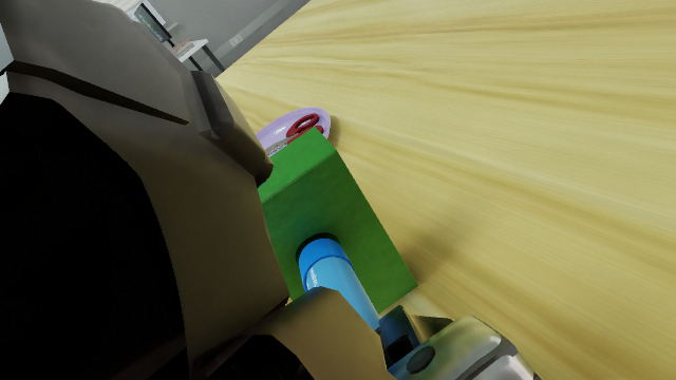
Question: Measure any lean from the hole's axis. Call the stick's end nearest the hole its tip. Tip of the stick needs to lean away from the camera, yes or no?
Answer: No
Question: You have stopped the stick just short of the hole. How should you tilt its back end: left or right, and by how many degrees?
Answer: Right, 2°
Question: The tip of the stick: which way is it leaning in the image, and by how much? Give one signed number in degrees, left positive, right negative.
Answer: -2°
